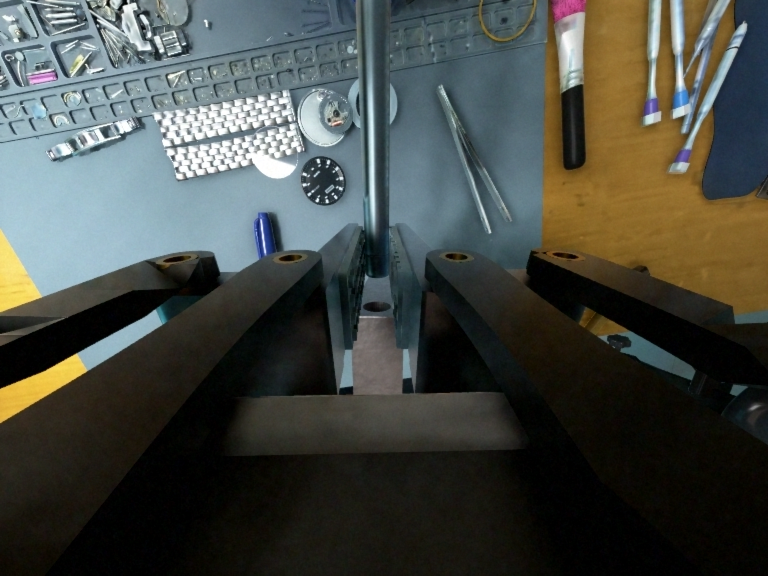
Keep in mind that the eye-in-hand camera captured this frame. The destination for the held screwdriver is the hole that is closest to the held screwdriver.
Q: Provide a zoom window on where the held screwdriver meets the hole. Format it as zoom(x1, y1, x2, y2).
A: zoom(280, 190, 420, 330)
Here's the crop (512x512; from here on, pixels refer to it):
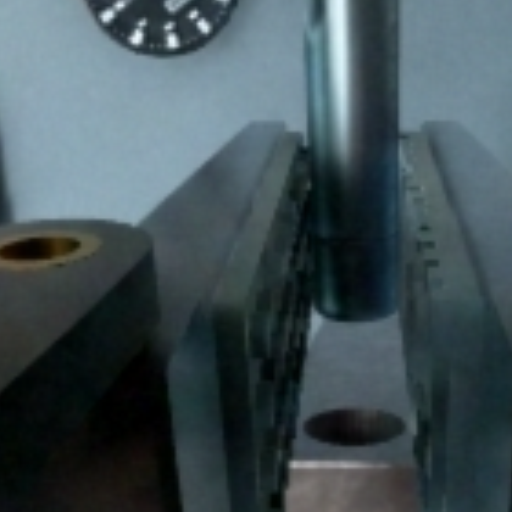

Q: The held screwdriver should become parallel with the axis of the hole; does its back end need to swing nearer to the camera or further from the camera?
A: further
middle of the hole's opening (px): (354, 426)
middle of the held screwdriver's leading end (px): (356, 308)
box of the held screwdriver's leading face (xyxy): [313, 293, 398, 323]
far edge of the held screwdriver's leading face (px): (356, 293)
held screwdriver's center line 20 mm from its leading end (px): (353, 151)
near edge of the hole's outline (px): (354, 446)
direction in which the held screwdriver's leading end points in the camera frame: [0.00, 0.91, 0.41]
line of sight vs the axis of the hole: 68°
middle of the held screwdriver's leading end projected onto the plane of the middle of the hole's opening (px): (357, 425)
